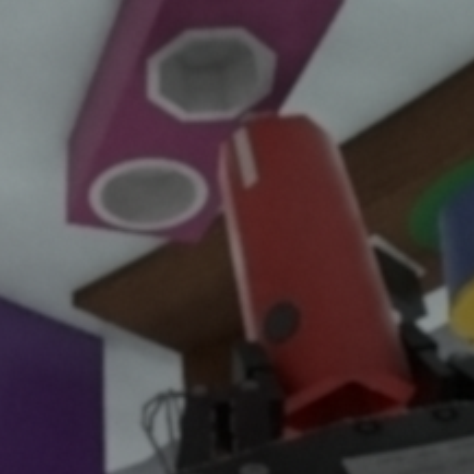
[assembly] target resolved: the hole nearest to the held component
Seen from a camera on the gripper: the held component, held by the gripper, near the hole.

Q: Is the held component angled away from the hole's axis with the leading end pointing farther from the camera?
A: yes
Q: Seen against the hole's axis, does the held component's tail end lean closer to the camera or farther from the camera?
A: closer
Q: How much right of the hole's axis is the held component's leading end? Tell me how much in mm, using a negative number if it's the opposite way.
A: +15.0
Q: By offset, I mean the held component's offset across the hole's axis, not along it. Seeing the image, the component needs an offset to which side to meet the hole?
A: The left
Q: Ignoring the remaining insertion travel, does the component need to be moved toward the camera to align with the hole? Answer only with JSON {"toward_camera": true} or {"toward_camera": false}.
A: {"toward_camera": true}
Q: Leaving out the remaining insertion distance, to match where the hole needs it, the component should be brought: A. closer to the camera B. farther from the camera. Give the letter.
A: A
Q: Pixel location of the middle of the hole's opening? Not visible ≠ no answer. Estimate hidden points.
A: (211, 76)
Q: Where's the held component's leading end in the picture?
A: (266, 124)
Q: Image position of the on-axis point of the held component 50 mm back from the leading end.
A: (298, 244)
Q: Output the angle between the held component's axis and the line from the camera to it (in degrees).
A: 43°
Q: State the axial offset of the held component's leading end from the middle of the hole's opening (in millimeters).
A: 21.2 mm
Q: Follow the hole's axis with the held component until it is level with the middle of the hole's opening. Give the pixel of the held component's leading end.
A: (256, 77)
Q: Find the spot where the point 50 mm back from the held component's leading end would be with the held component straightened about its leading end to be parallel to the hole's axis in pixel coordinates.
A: (292, 256)
